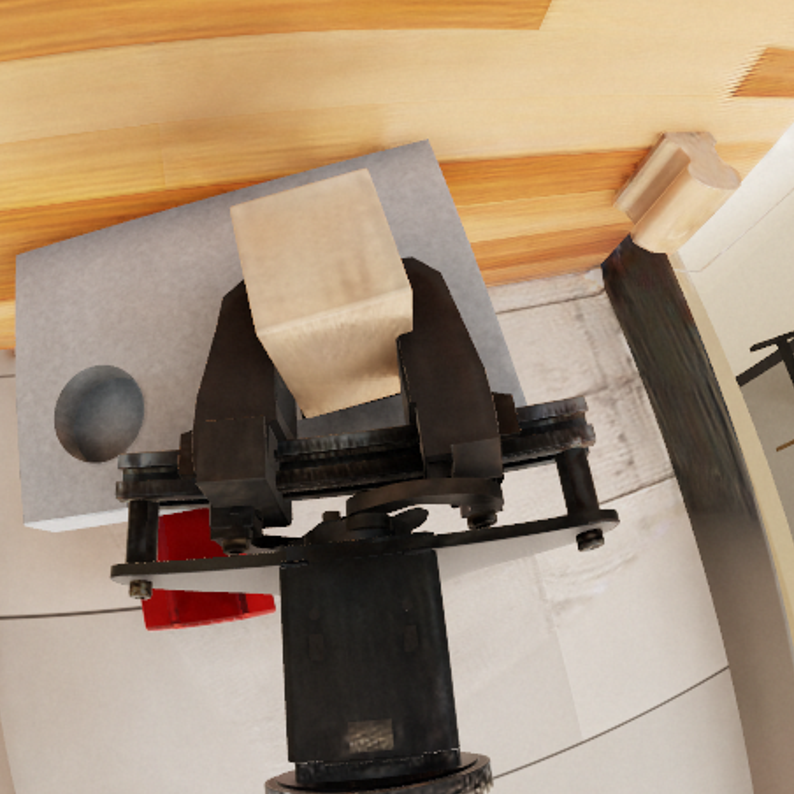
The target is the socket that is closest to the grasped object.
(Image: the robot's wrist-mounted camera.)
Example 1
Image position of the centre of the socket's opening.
(338, 355)
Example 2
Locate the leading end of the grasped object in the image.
(345, 355)
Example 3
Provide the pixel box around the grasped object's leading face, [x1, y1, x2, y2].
[282, 294, 412, 419]
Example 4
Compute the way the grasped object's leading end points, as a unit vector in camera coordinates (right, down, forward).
[0.14, 0.48, 0.86]
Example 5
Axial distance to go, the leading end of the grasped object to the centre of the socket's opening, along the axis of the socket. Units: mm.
3.1 mm
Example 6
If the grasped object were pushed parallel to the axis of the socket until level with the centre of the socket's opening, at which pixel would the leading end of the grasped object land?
(346, 358)
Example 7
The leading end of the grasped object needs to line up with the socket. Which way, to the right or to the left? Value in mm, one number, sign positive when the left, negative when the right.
1.8
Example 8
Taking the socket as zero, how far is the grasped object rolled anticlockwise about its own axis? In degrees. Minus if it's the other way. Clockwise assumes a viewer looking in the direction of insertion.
2
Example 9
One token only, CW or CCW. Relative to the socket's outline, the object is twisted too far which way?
CCW
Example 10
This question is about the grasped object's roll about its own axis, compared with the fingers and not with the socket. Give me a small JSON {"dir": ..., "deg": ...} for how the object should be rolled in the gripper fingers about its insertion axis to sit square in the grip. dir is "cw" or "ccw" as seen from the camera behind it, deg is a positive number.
{"dir": "cw", "deg": 9}
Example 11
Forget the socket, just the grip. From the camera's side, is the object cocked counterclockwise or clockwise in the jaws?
counterclockwise
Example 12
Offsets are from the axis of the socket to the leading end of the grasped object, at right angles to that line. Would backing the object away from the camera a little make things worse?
No
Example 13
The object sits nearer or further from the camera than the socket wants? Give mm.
Nearer, 1.8 mm.
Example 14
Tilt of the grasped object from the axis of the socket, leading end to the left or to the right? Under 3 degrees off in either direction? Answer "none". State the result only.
none
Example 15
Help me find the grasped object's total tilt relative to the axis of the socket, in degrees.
1 degree
